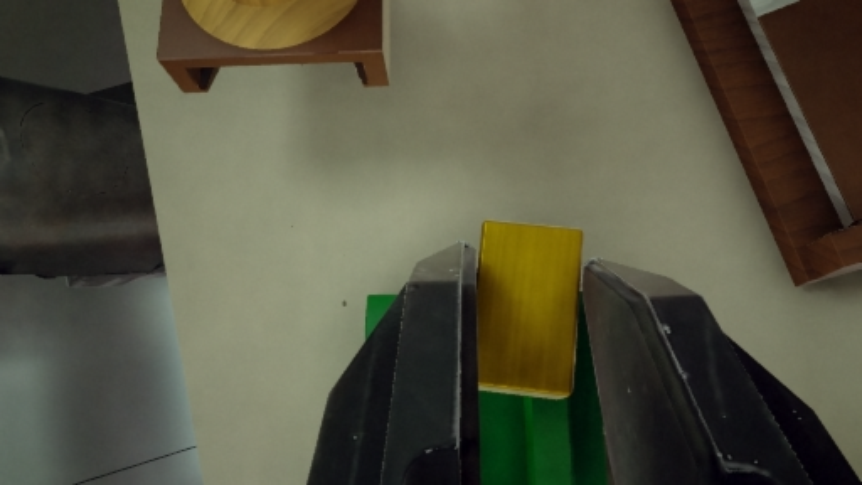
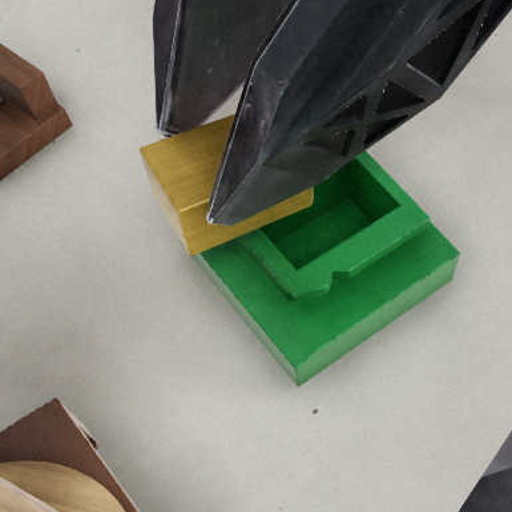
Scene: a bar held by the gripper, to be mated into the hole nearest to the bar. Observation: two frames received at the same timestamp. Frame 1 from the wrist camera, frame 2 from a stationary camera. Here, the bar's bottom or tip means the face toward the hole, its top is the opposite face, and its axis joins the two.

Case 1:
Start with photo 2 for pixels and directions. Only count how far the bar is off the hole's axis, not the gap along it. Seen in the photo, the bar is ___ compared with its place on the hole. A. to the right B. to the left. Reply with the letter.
B

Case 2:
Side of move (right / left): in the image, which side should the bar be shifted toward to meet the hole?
Right

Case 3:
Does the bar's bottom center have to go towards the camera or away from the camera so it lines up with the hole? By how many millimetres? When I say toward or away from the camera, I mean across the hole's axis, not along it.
Away, 3 mm

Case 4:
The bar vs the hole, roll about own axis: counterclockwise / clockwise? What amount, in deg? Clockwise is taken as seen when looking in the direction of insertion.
Clockwise, 8 deg

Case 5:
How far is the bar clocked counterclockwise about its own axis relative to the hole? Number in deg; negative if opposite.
-8
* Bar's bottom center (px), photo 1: [520, 317]
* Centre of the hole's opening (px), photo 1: [483, 417]
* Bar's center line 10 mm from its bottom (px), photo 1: [524, 308]
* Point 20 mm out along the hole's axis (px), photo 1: [486, 413]
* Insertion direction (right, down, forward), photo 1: [0.05, 0.27, 0.96]
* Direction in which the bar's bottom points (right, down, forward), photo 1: [0.07, 0.25, 0.97]
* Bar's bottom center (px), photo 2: [235, 201]
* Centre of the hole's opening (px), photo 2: [324, 208]
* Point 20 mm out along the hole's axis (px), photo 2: [323, 143]
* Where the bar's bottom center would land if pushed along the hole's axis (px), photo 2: [240, 225]
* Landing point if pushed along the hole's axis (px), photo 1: [517, 324]

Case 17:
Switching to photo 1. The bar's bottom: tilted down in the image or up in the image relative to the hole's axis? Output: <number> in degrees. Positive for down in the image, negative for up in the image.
-1
